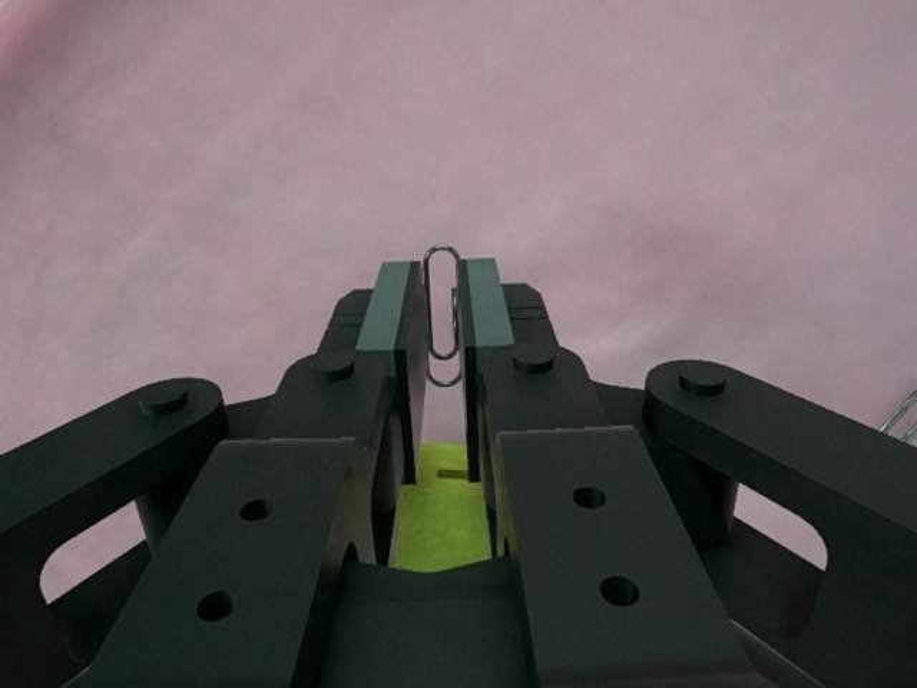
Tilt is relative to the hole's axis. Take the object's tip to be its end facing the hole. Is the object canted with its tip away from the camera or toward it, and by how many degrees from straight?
Tip toward the camera, 3°
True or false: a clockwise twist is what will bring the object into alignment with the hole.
True
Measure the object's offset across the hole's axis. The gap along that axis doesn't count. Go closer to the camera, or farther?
Closer.
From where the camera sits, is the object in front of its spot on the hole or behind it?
behind
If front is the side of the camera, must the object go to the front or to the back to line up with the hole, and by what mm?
To the front, 7 mm.
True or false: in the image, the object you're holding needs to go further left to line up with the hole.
False
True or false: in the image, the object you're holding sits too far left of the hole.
True
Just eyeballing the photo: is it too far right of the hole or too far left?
It's too far left.
